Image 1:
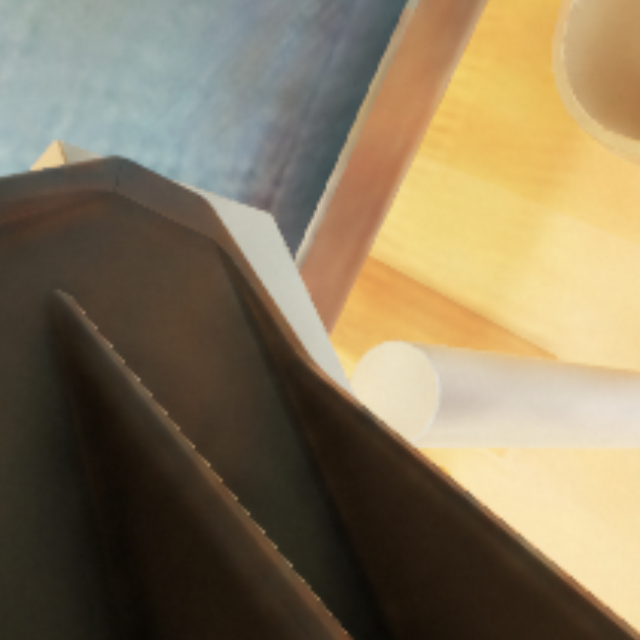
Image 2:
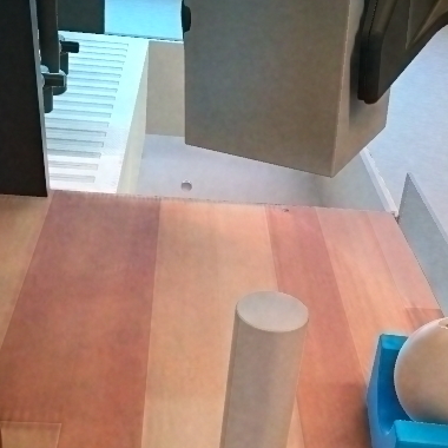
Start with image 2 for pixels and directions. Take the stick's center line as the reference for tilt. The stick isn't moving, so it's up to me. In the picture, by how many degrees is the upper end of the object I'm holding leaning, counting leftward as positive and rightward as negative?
3.6°
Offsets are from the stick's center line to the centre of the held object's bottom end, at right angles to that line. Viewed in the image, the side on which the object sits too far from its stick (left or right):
Left
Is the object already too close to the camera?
No
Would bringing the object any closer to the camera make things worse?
No
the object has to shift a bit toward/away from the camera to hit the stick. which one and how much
toward, 2.6 mm
